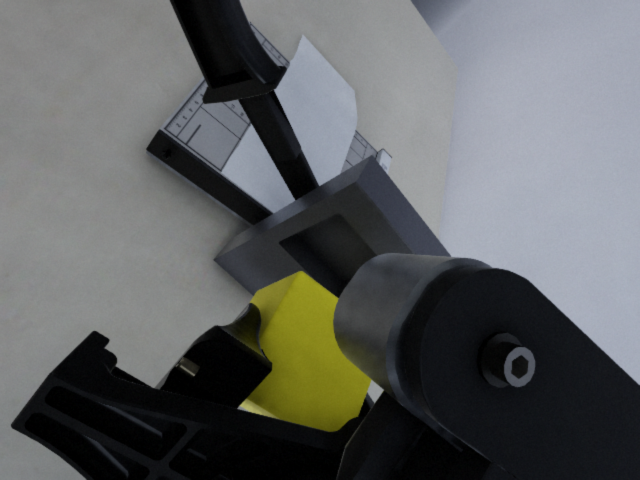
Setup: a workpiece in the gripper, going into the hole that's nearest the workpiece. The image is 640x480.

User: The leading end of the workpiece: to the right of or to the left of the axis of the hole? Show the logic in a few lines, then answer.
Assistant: Leading end at x=317, y=310, hole at x=336, y=261
Gap along the axis ≈ 40.9 mm
Pushed straight in, it lands at x=343, y=260
Its miss has a component of 5.7 px to the right
Scale that way ≈ 1.53 px/mm
Offset = 5.7 / 1.53 = 3.7 mm
Answer: Right
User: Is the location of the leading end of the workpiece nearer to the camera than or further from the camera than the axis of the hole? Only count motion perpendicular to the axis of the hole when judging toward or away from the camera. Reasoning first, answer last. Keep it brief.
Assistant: Leading end at x=317, y=310, hole at x=336, y=261
Gap along the axis ≈ 40.9 mm
Pushed straight in, it lands at x=343, y=260
Its miss has a component of 4.3 px nearer to the camera
Scale that way ≈ 0.93 px/mm
Offset = 4.3 / 0.93 = 4.6 mm
Answer: Nearer
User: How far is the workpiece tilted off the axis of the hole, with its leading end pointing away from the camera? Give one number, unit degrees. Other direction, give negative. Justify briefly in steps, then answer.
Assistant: If it were straight, the workpiece would be seen about 61° from end-on
It's seen about 69° from end-on
Its back end leans 69 - 61 = 8° further from the camera, so its leading end points nearer to the camera
Answer: -8
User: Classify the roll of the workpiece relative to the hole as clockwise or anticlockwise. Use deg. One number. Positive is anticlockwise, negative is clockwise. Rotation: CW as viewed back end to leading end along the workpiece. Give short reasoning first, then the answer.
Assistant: Across its leading end, its midline runs from x=276, y=280 to x=356, y=338
Matched to the hole, that would run from x=280, y=279 to x=351, y=338
So it's rolled about 8° anticlockwise
Answer: 8
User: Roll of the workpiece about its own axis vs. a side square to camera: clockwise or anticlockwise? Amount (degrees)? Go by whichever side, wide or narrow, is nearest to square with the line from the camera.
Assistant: 23° clockwise
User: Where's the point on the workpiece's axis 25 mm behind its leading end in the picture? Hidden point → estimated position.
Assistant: x=298, y=349
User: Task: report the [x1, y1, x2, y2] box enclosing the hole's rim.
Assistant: [277, 212, 401, 298]
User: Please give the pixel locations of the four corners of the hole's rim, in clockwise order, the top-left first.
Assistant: x=277, y=242, x=339, y=212, x=401, y=283, x=333, y=298
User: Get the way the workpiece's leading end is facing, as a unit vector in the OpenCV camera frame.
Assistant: [0.43, -0.75, 0.51]
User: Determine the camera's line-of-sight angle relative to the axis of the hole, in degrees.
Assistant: 53
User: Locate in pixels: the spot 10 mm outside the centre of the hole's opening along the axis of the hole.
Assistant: x=330, y=272
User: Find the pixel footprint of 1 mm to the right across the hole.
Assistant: 1.5
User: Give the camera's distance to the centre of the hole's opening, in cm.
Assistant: 23.4 cm
